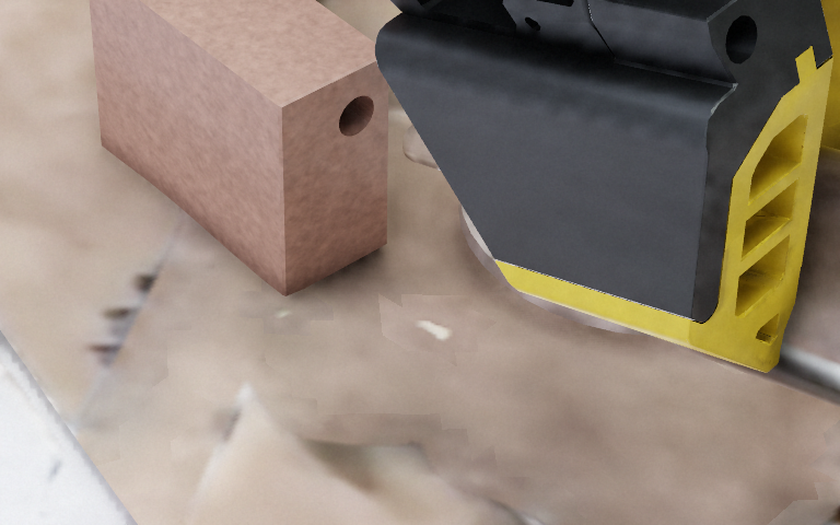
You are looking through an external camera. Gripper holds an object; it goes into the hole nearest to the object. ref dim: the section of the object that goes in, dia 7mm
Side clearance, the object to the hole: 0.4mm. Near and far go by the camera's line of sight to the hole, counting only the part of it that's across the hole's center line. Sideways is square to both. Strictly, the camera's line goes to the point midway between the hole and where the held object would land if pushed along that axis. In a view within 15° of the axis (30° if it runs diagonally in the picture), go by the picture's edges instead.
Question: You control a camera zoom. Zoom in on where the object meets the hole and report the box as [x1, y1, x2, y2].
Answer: [300, 50, 450, 200]
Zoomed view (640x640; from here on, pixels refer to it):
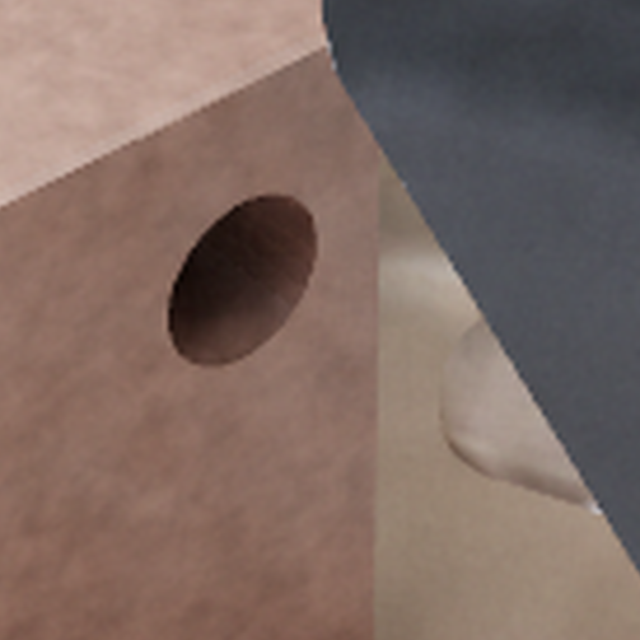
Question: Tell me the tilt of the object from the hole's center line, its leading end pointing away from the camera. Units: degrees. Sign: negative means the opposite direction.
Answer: 8
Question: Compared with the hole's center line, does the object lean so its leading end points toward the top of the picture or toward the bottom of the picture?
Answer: down
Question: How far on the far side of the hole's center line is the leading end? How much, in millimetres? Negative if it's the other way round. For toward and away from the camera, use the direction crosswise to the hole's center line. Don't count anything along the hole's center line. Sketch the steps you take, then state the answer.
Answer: Leading end at [496, 388], hole at [242, 280]
Gap along the axis ≈ 7.1 mm
Pushed straight in, it lands at [381, 303]
Its miss has a component of 124.9 px further from the camera
Scale that way ≈ 15.15 px/mm
Offset = 124.9 / 15.15 = 8.2 mm
Answer: 8.2
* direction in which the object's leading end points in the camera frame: [-0.70, -0.26, 0.66]
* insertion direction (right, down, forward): [-0.65, -0.51, 0.56]
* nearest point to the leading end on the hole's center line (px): [358, 367]
